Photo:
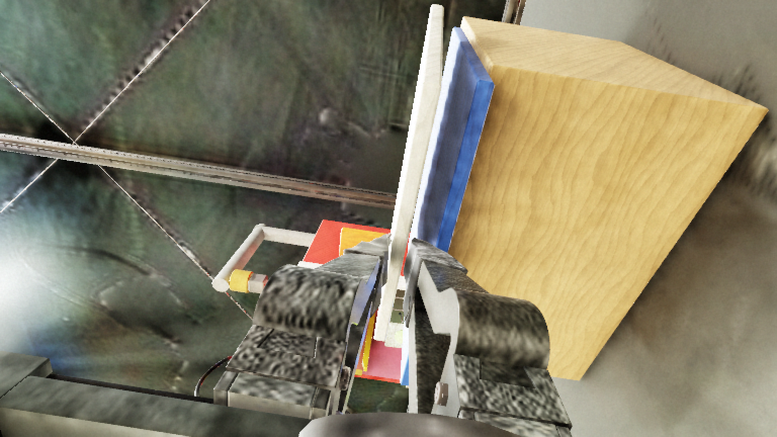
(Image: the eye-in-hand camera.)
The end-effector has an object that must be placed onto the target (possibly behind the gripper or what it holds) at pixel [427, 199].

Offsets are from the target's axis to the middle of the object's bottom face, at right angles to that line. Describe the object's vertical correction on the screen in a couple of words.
Move it down
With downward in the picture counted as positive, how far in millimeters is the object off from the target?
-9 mm
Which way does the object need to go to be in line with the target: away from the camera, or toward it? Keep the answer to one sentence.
It needs to go away from the camera.
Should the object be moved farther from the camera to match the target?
Yes
